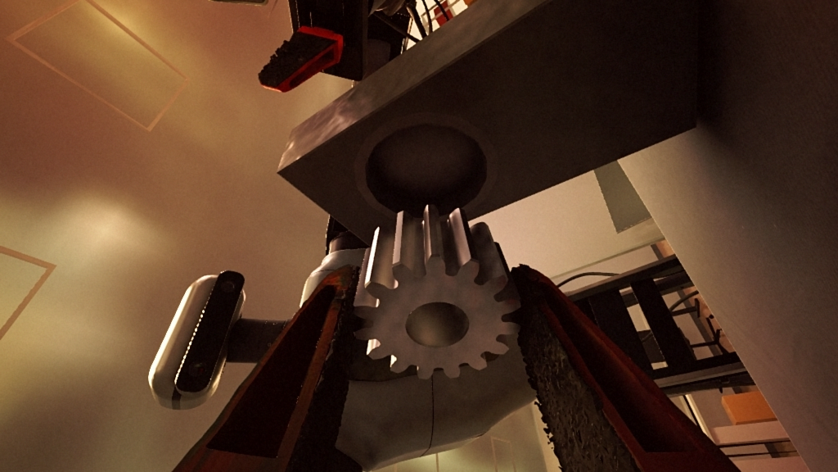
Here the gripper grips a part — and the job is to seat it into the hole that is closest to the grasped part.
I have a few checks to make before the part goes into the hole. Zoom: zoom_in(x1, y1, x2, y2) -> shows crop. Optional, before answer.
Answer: zoom_in(240, 50, 640, 450)
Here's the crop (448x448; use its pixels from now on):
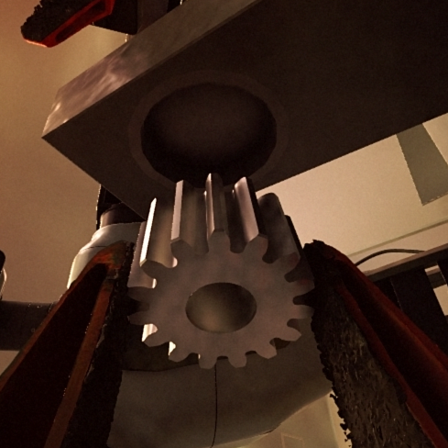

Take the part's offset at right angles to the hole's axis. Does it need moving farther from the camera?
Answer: No.

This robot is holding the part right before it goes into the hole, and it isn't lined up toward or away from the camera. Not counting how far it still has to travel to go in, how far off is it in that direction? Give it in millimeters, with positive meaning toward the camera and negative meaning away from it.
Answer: -0.7 mm

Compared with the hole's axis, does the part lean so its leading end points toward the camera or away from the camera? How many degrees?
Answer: 19.9° away

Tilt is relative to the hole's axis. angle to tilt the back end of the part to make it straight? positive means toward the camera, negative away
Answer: -19.9°
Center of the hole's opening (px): (208, 142)
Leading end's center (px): (216, 241)
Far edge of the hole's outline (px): (211, 188)
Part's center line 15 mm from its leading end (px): (218, 277)
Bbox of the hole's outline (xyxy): [140, 82, 276, 188]
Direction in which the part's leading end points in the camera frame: [-0.01, -0.52, 0.86]
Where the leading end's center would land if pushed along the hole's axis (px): (209, 144)
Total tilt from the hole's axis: 19.9°
